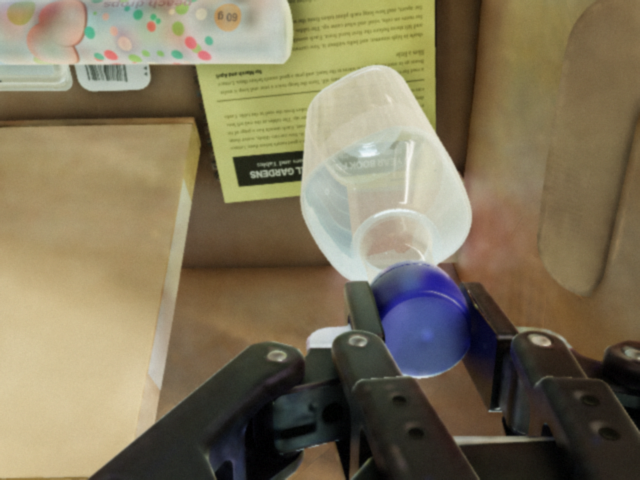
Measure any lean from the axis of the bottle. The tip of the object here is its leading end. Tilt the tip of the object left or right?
Right
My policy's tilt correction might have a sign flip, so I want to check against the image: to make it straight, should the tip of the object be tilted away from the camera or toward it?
The tip should be tilted toward the camera.
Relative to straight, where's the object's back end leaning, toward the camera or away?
It's leaning toward the camera.
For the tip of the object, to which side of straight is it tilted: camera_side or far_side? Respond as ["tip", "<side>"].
["tip", "far_side"]
